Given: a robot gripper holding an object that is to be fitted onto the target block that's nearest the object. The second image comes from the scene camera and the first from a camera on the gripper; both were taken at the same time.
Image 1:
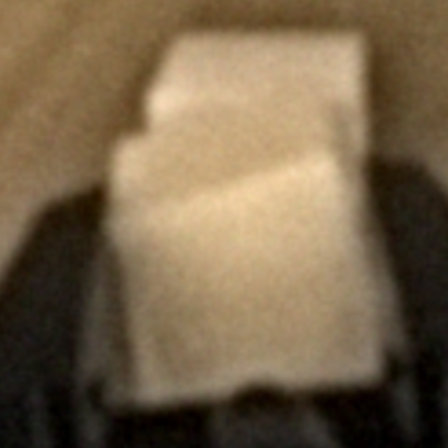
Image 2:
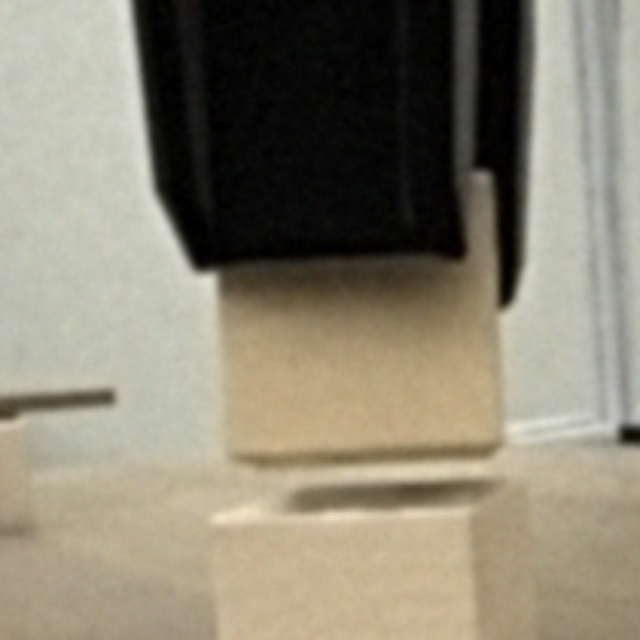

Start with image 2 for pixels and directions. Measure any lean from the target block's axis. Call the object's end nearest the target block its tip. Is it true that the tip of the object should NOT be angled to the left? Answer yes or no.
yes
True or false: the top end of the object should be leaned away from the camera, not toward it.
False
